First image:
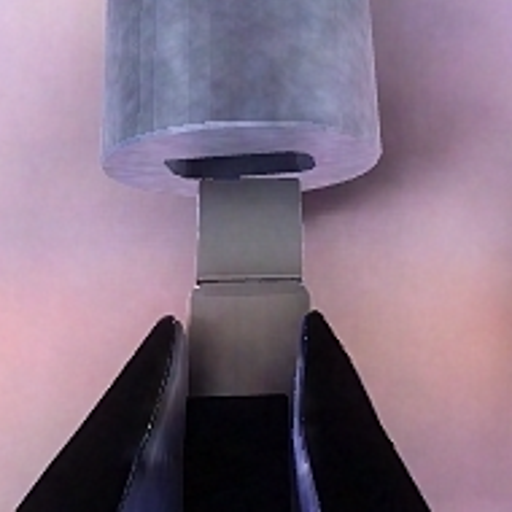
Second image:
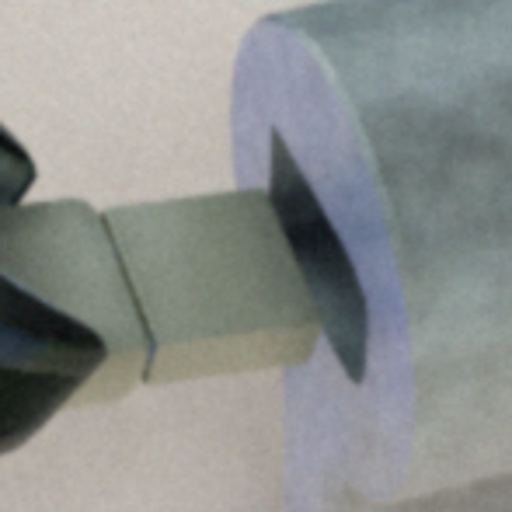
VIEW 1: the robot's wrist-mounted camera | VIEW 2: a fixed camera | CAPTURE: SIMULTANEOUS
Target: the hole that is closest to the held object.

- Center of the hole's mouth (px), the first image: (242, 165)
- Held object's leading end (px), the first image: (249, 184)
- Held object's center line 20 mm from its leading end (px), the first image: (250, 360)
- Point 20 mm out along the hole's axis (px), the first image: (246, 342)
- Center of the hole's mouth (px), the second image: (316, 259)
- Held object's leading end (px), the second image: (288, 273)
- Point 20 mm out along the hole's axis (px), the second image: (33, 330)
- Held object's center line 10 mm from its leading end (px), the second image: (149, 292)
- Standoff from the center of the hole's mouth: 2 mm
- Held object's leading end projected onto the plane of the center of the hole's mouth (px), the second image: (321, 265)
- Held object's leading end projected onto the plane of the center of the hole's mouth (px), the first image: (249, 164)

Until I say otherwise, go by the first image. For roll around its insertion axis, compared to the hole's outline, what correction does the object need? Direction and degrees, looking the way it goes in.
Counterclockwise 8°

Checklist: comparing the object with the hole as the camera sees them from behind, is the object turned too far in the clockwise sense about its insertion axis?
Yes

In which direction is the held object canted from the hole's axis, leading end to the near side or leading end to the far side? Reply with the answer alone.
Far side

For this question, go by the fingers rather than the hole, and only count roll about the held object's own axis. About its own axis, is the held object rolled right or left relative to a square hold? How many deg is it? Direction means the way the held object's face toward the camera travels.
6° right

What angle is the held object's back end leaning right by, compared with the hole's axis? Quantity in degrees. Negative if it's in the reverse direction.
-1
